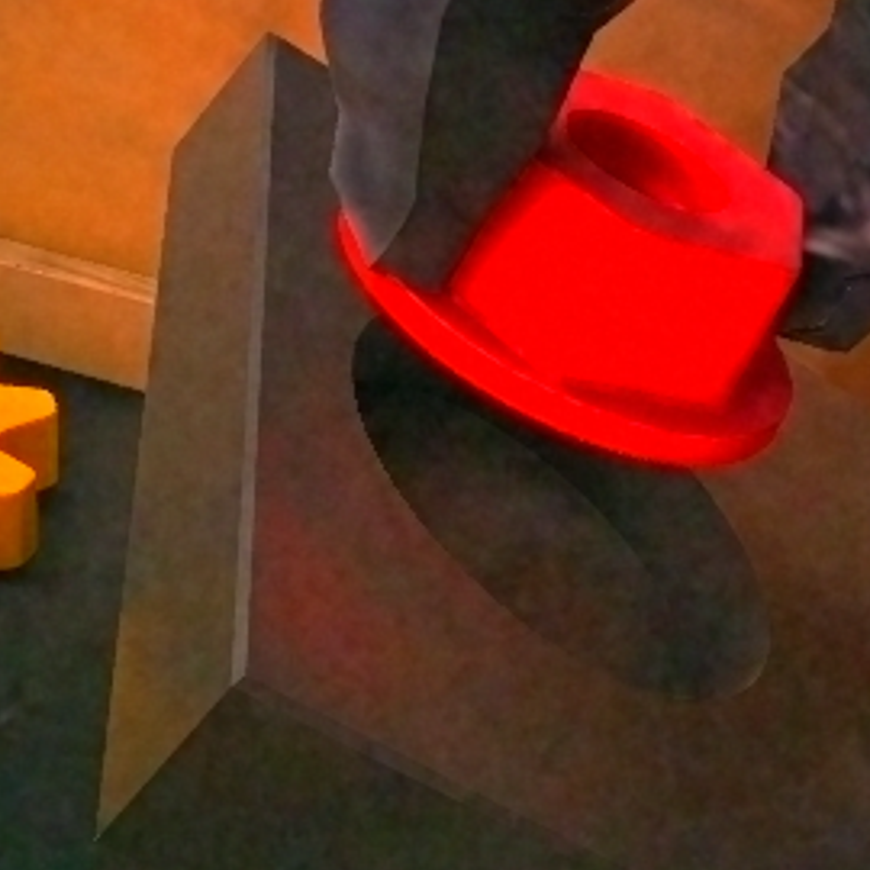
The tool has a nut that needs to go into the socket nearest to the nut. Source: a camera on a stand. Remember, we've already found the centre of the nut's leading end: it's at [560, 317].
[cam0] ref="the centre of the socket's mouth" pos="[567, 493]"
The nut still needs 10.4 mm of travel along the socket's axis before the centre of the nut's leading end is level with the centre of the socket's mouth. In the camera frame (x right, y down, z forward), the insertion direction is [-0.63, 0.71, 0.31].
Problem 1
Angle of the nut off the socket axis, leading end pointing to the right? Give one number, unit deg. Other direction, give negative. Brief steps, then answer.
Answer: Leading end at [560, 317]
10 mm back along its center line: [625, 200]
If it were straight, that would be at [649, 217]
The difference has a component of 28.8 px to the left
At about 14.52 px/mm, that's 28.8 / 14.52 = 2.0 mm
Its tail end leans asin(2.0 / 10) = 12° that way, so its leading end points to the right
So: 12
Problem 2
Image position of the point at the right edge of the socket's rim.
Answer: [762, 669]
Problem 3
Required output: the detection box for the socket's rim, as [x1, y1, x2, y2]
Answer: [351, 305, 769, 700]
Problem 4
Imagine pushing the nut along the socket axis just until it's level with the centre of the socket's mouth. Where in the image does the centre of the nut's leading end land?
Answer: [471, 419]
